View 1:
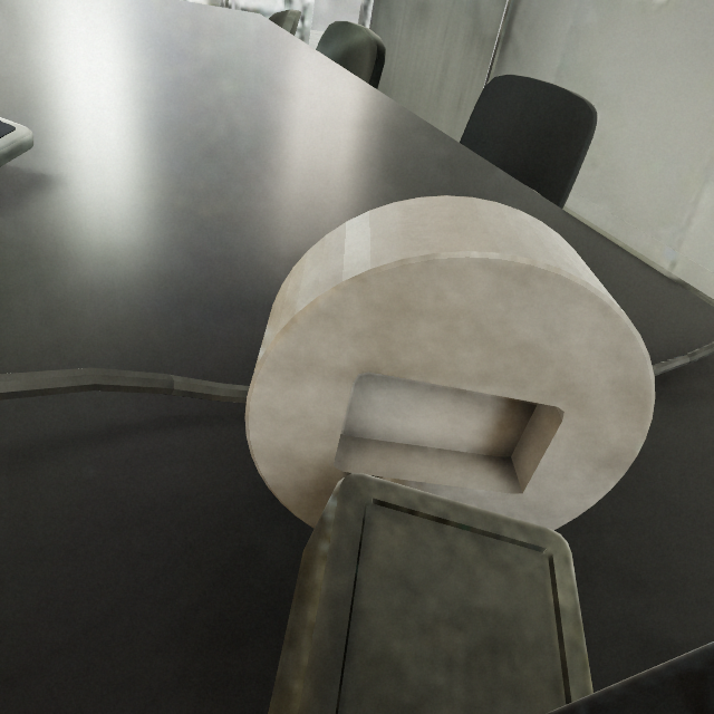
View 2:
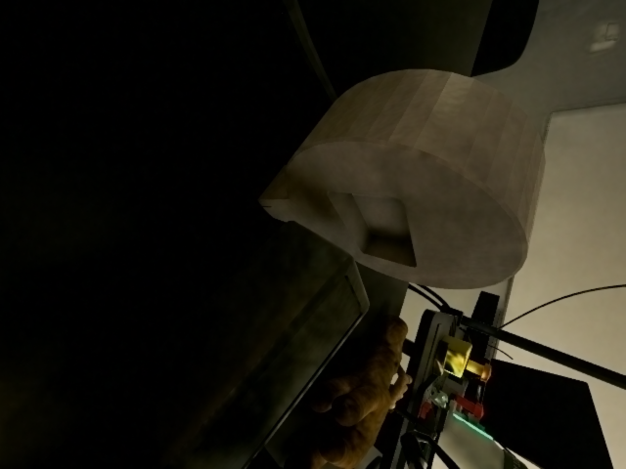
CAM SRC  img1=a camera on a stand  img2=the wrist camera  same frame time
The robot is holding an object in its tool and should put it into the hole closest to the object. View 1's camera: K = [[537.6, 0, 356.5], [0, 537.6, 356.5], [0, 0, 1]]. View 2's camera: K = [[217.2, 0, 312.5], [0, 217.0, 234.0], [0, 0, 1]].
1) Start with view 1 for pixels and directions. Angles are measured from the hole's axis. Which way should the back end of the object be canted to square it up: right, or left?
It should be canted right.
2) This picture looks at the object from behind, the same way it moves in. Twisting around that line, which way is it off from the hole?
Clockwise.
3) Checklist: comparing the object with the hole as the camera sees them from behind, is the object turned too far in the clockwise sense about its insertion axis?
Yes
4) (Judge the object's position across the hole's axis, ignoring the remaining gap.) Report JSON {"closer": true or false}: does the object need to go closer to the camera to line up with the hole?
{"closer": true}
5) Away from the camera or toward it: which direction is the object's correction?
Toward the camera.
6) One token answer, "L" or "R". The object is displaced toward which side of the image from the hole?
L
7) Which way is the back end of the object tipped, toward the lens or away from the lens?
Away from the lens
